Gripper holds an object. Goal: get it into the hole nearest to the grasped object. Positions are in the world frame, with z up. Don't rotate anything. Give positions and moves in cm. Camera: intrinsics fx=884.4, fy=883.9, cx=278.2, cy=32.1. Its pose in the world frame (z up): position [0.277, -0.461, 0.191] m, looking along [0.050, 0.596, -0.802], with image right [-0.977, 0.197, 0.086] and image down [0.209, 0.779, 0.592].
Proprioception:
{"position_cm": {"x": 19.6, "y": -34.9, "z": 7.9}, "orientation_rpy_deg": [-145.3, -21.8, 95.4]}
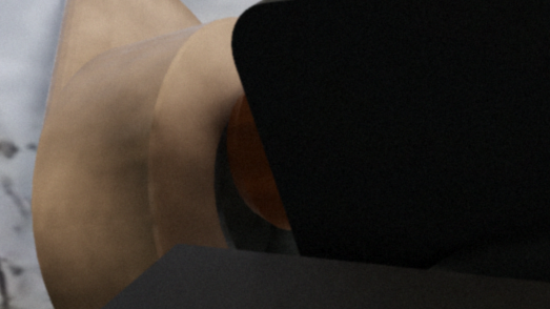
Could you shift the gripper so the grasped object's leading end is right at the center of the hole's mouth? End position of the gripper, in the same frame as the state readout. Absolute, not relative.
{"x": 19.8, "y": -33.8, "z": 8.2}
